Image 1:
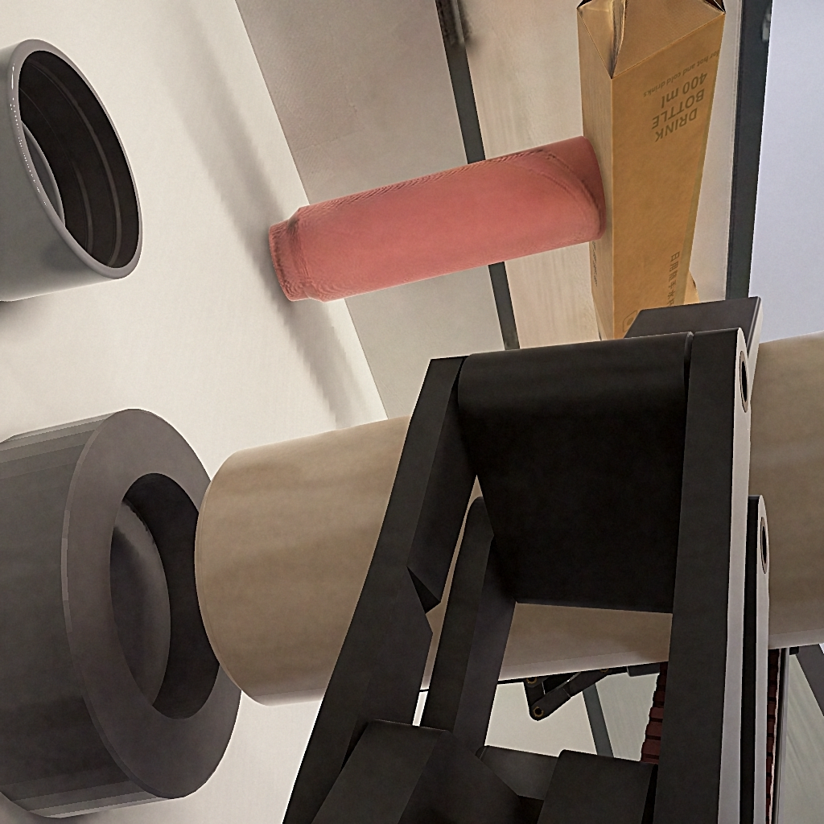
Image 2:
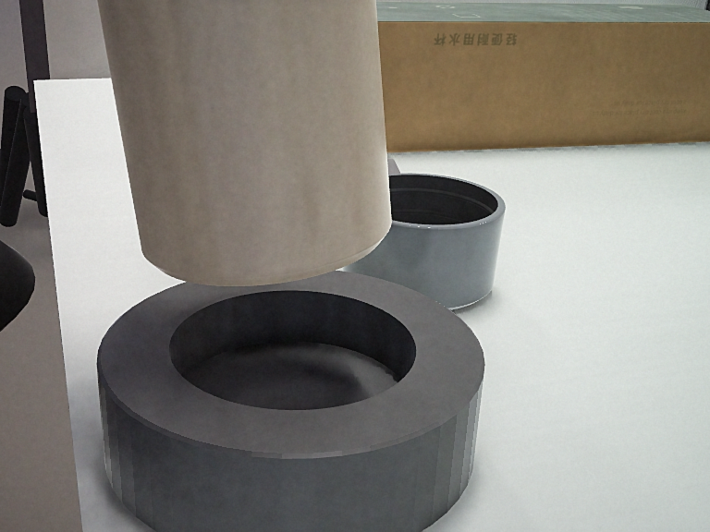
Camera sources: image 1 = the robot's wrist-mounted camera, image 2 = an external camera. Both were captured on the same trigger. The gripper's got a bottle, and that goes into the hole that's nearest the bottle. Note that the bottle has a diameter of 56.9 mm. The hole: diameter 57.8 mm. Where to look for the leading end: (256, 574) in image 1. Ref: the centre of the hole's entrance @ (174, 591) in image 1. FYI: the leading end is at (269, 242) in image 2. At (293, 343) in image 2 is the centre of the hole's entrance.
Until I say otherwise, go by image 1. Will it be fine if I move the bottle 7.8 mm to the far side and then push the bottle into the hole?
Not yet. Tilt the bottle's tail end 7 degrees to the far side, pivoting on its leading end. Then make that move, and slide it straight in.
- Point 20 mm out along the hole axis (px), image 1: (253, 575)
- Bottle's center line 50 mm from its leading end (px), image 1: (470, 540)
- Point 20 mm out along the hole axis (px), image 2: (295, 265)
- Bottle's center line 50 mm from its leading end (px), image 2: (241, 20)
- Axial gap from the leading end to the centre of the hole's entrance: 23.5 mm
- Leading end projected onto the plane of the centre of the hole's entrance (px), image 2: (268, 332)
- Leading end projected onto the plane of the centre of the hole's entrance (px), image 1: (159, 593)
